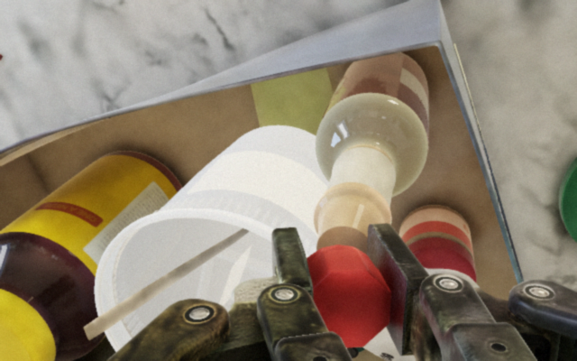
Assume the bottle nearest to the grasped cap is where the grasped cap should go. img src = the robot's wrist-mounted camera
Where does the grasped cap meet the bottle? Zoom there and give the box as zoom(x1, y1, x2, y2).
zoom(250, 201, 410, 361)
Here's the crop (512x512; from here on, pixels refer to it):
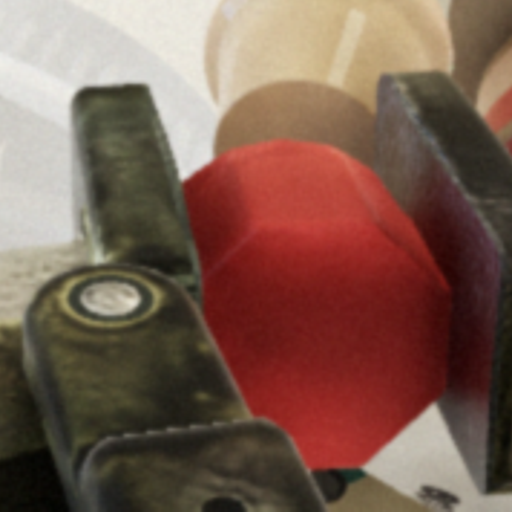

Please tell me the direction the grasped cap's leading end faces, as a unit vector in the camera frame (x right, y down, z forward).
[-0.11, -0.32, 0.94]

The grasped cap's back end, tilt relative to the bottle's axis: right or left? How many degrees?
Right, 17°

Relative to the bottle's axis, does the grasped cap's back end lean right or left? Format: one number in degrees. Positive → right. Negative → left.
+17

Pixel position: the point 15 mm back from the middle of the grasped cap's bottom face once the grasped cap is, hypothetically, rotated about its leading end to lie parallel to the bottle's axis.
[250, 368]

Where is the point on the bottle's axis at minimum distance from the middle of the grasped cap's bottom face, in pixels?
[278, 256]

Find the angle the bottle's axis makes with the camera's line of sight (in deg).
33°

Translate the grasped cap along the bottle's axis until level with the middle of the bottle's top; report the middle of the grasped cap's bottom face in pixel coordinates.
[301, 164]

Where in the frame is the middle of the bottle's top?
[302, 159]

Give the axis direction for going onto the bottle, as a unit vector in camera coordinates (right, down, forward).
[0.22, -0.42, 0.88]

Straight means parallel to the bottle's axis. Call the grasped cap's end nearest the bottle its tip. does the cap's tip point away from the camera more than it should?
yes

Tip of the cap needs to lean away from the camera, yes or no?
No

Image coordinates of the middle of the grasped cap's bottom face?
[277, 261]
